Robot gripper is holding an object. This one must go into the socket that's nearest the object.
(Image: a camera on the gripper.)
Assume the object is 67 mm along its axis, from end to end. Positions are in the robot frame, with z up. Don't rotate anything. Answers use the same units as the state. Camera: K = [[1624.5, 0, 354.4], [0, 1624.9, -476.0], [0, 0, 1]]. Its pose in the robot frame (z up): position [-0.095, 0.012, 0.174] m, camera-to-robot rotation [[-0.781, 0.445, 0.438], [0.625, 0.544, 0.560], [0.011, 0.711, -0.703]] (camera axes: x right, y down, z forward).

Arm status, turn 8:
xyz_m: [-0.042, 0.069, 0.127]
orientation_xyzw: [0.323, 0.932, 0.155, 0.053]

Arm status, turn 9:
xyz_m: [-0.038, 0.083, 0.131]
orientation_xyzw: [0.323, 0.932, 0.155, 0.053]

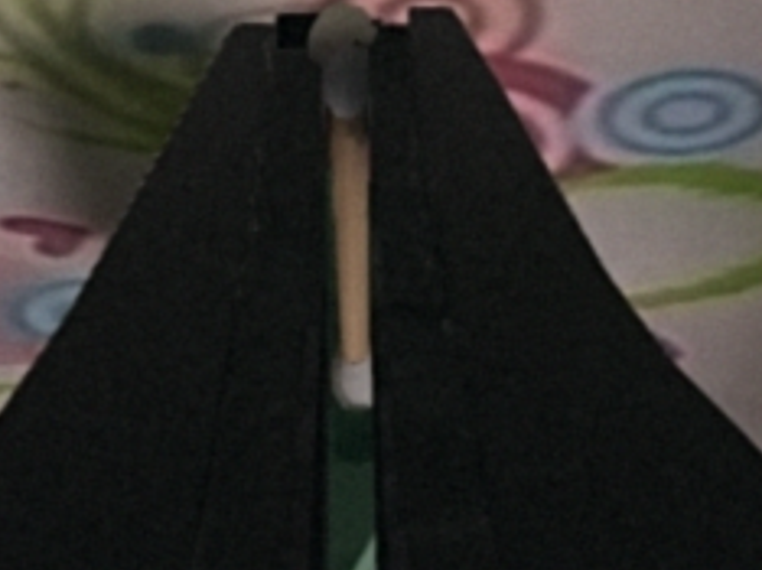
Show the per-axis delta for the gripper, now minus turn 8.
[0.004, 0.014, 0.004]

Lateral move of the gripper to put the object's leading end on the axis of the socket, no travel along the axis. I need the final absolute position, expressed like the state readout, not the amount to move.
[-0.038, 0.083, 0.133]

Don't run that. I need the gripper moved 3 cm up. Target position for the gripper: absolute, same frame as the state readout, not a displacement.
[-0.038, 0.083, 0.161]
